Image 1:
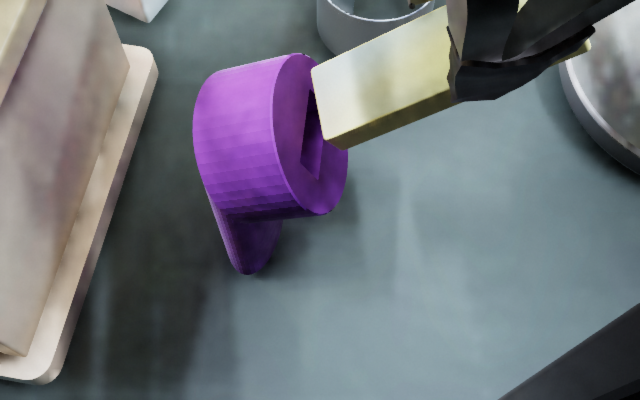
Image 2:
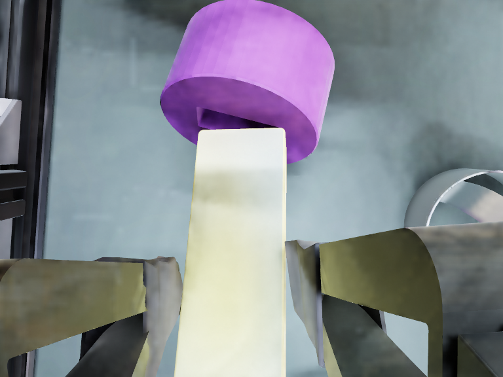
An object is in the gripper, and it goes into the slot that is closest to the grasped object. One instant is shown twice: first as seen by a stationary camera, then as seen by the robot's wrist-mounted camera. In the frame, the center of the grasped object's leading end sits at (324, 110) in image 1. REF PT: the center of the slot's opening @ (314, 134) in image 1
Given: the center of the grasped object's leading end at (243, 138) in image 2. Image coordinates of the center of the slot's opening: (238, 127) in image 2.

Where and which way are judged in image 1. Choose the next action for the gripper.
Swing the object's rear end 12° toward the bottom of the picture and 3° toward the viewer, pivoting on its leading end. Roll it 10° clockwise, as seen from its rear end. Move the object 6.7 mm toward the bottom of the picture and 3.8 mm away from the viewer. Then slide it straight in.

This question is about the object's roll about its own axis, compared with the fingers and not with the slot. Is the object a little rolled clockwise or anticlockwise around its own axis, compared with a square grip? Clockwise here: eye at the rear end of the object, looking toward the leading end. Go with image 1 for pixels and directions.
Anticlockwise
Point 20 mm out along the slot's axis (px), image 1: (371, 124)
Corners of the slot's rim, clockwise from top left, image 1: (309, 88), (326, 108), (318, 180), (299, 162)
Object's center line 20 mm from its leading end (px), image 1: (382, 85)
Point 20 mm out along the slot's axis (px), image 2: (221, 182)
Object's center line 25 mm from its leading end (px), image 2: (239, 214)
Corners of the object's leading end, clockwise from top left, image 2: (198, 129), (285, 126), (286, 146), (205, 148)
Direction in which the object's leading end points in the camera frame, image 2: [0.04, -0.90, 0.44]
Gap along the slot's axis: 7.0 mm
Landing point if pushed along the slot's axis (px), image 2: (249, 118)
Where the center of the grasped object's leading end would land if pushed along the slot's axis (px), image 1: (304, 114)

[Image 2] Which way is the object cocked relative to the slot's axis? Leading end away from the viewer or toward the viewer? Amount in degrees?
6° away

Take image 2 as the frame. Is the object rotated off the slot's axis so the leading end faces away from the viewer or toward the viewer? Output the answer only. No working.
Away
